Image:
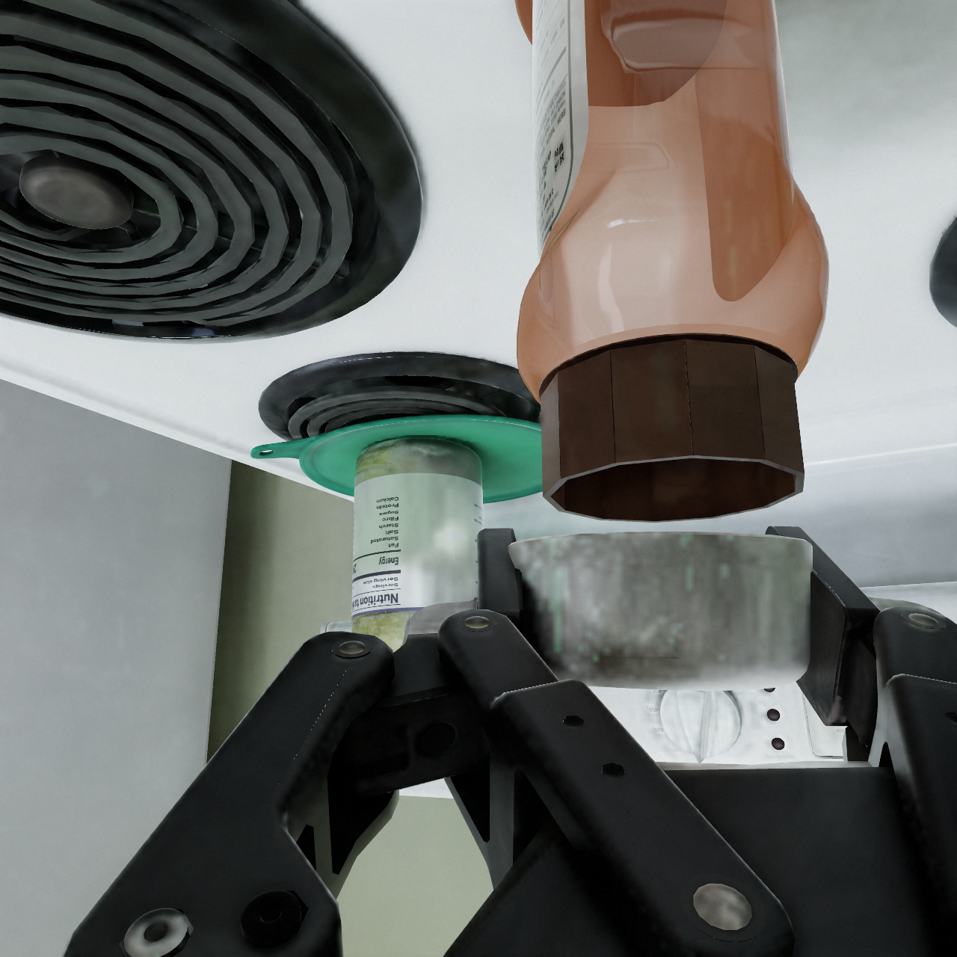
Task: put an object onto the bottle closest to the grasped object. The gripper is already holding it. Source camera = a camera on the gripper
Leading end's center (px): x=654, y=545
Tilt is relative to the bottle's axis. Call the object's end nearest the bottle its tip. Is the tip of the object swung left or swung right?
It's swung right.
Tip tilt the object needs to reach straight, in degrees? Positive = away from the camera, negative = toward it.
+6°
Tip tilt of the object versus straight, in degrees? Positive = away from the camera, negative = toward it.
-6°
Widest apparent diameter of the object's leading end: 303 px
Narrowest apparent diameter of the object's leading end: 25 px
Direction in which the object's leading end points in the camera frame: [0.01, -0.99, 0.16]
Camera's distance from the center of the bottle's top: 15.7 cm
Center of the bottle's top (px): x=671, y=494
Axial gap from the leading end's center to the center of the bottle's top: 9.5 mm
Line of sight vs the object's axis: 85 deg
